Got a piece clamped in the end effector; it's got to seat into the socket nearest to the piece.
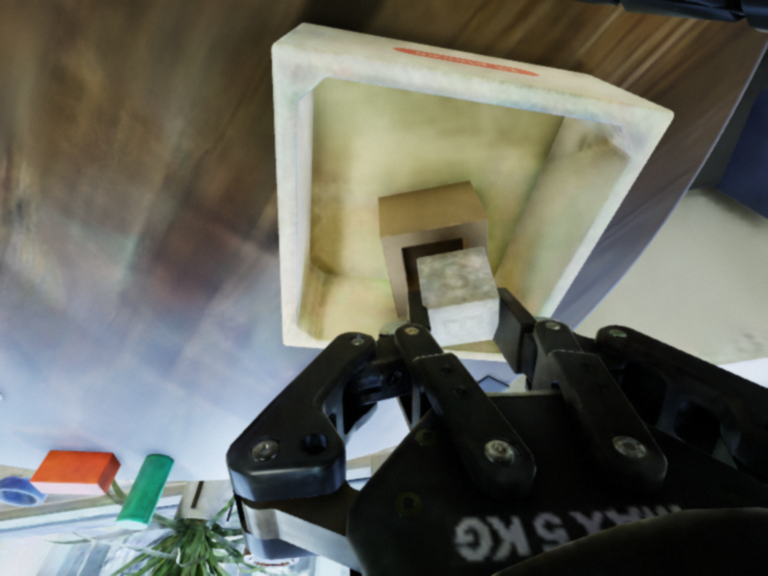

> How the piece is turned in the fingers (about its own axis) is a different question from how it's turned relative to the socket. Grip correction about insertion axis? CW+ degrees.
+13°

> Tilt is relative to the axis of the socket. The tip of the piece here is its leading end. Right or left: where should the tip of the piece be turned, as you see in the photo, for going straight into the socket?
left

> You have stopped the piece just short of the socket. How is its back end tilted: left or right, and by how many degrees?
Left, 2°

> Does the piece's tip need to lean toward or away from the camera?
It needs to lean away from the camera.

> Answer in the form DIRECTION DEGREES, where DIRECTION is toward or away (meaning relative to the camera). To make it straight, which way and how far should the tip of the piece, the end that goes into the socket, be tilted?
away 8

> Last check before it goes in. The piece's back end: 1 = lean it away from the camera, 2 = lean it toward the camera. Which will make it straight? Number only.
2

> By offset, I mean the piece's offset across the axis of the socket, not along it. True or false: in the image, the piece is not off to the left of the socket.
True

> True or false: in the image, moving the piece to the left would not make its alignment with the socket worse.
True

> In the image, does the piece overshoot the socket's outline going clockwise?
No.

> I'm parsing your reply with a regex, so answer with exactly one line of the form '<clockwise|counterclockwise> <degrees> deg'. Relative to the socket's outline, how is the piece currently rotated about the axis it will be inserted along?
counterclockwise 2 deg
